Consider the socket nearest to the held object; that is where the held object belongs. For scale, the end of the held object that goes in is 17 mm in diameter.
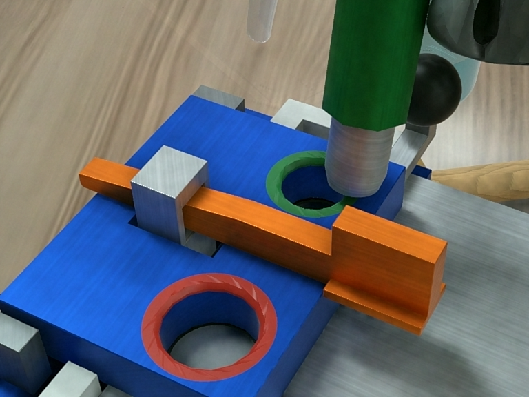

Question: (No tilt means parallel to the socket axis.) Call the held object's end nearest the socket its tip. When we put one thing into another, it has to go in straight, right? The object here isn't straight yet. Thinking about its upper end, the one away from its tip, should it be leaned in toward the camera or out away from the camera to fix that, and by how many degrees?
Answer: In toward the camera, 10 degrees.

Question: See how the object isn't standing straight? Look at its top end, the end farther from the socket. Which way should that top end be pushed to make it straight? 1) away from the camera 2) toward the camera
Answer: 2

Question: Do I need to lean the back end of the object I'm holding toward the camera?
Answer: Yes.

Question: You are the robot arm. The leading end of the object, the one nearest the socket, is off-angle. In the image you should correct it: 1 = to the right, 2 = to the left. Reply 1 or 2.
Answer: 1

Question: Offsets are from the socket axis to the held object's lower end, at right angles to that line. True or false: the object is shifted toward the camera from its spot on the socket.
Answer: True

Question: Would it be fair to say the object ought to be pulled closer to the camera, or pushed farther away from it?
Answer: pushed

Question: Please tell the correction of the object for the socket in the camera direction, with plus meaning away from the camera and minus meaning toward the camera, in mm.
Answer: +2 mm

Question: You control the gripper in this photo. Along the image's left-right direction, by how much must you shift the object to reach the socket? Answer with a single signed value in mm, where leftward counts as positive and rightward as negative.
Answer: +11 mm

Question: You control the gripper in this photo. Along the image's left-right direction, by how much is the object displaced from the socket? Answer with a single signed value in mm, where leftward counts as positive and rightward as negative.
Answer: -11 mm
